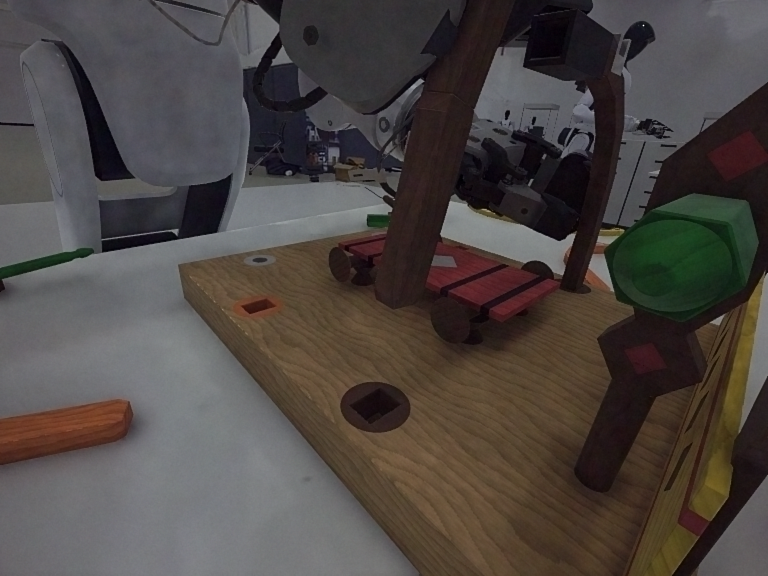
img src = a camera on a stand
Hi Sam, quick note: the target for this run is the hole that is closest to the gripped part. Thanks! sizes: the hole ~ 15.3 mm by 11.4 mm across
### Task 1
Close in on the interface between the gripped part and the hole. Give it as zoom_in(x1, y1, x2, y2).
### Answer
zoom_in(170, 140, 520, 490)
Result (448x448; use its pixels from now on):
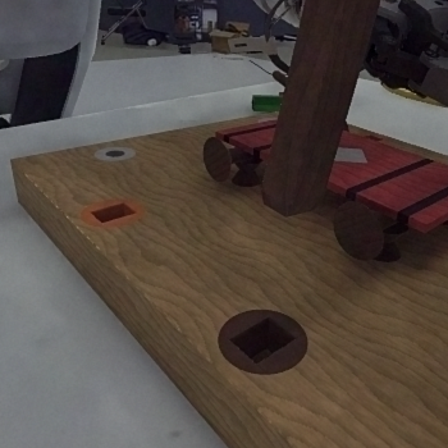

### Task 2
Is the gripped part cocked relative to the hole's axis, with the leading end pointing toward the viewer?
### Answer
Yes

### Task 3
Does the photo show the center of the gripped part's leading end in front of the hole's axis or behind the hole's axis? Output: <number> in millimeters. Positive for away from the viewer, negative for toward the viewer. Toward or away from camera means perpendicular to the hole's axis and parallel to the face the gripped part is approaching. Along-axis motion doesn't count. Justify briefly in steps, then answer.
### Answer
Leading end at (289, 207), hole at (263, 339)
Gap along the axis ≈ 44.0 mm
Pushed straight in, it lands at (278, 329)
Its miss has a component of 11.0 px away from the viewer
Scale that way ≈ 2.24 px/mm
Offset = 11.0 / 2.24 = 4.9 mm
Answer: 4.9

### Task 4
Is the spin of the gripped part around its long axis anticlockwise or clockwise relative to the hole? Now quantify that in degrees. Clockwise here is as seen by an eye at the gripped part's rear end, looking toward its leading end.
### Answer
4° anticlockwise

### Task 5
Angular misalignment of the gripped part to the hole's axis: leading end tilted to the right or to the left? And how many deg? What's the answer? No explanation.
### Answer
9° left

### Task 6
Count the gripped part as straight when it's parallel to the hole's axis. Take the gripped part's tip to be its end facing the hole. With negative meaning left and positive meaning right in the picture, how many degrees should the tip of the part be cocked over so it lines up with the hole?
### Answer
9°

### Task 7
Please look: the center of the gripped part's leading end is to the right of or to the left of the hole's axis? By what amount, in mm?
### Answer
4.5 mm right

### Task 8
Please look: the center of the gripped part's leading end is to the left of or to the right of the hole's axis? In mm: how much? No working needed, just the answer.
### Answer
4.5 mm right
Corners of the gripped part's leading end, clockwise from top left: (260, 204), (292, 197), (316, 211), (285, 219)
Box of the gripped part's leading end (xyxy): [260, 197, 316, 219]
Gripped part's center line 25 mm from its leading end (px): (311, 121)
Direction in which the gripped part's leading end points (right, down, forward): [-0.22, 0.91, 0.35]
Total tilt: 10°
